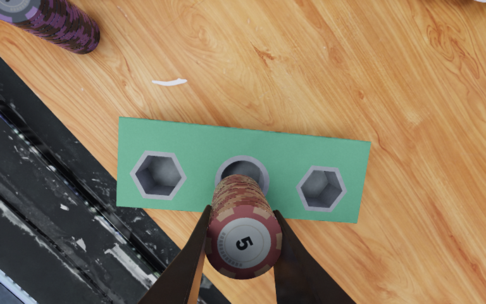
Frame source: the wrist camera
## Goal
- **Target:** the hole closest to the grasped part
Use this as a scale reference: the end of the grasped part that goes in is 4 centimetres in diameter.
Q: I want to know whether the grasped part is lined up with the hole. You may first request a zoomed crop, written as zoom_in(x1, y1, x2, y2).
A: zoom_in(160, 120, 280, 240)
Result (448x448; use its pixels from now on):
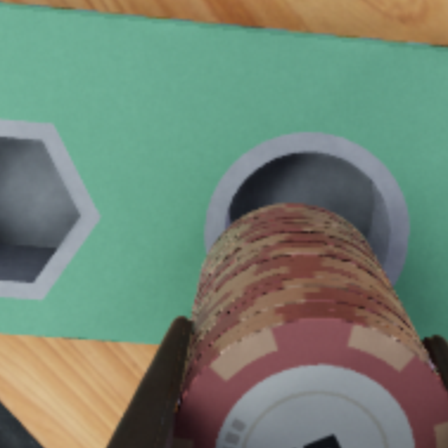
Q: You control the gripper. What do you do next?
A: Shift the grasped part 5.8 mm right and 5.8 mm towards the camera. Then slide it straight in.
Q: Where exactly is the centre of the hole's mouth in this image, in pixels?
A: (307, 234)
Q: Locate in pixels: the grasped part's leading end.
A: (290, 292)
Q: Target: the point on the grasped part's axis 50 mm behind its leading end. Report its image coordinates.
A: (306, 402)
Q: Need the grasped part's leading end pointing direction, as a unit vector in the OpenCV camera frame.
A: [-0.07, -0.12, 0.99]
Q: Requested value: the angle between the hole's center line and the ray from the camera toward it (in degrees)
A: 16°
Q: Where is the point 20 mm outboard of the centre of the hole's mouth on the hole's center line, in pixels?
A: (312, 259)
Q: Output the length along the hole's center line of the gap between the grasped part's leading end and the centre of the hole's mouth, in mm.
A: 22.2 mm
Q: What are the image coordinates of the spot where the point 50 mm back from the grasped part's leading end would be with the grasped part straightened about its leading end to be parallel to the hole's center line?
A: (301, 404)
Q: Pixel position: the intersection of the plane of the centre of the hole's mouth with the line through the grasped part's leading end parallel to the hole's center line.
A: (287, 260)
